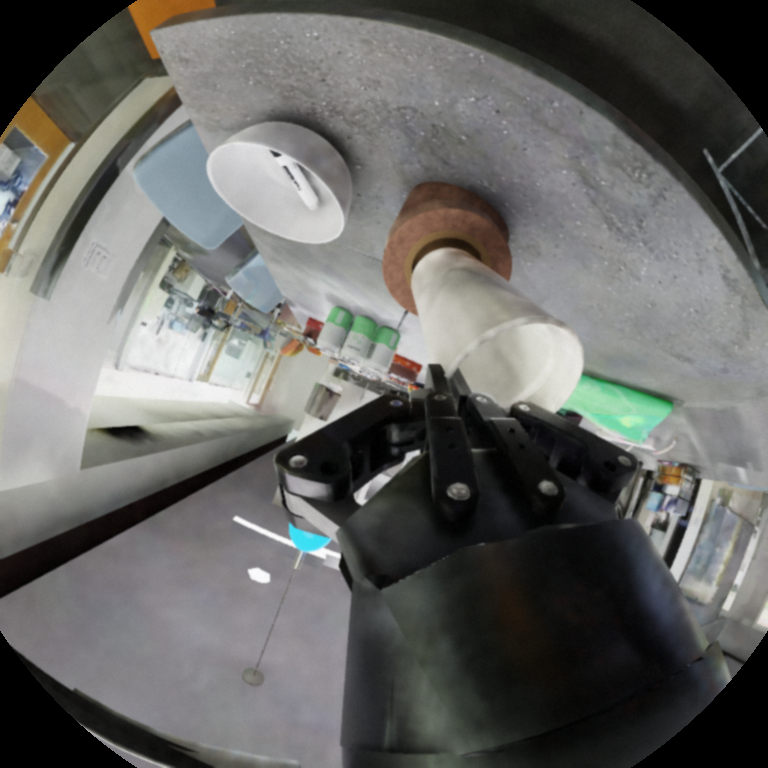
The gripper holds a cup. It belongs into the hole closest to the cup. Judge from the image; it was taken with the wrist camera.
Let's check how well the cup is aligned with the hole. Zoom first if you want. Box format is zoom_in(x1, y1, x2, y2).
zoom_in(250, 170, 580, 500)
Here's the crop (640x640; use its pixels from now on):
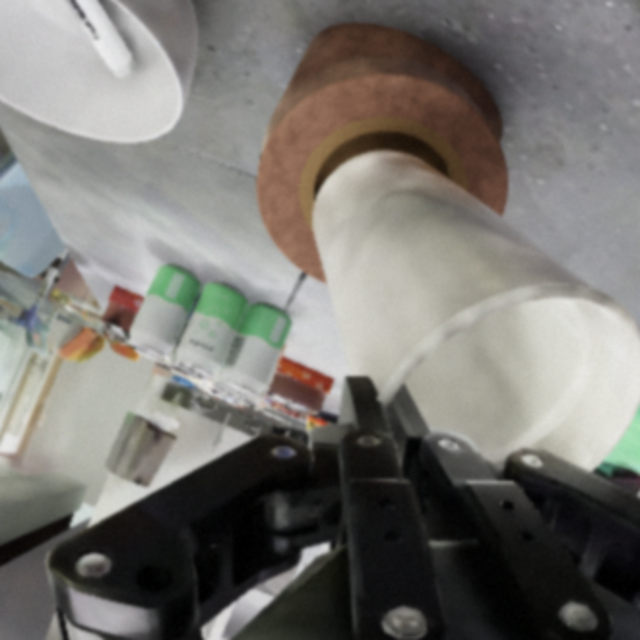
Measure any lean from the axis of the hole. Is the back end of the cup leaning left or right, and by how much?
Right, 12°
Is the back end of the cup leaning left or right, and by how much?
Right, 12°
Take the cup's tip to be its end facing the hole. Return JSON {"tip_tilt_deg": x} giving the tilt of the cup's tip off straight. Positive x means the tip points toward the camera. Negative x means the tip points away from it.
{"tip_tilt_deg": -4}
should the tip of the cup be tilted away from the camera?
no
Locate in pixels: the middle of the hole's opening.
(384, 195)
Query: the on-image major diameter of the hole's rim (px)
140
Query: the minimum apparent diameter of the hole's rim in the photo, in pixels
122
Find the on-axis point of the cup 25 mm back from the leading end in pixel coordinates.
(395, 236)
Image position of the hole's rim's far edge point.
(394, 252)
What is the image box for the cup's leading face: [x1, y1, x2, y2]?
[312, 149, 443, 273]
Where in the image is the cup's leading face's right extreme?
(443, 198)
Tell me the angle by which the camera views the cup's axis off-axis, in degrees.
29
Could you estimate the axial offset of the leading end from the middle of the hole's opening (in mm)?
18
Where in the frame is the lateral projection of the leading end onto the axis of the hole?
(387, 213)
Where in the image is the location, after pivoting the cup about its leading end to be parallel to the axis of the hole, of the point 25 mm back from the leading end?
(384, 242)
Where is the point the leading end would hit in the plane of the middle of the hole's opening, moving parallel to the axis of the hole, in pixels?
(376, 196)
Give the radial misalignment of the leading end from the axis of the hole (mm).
4
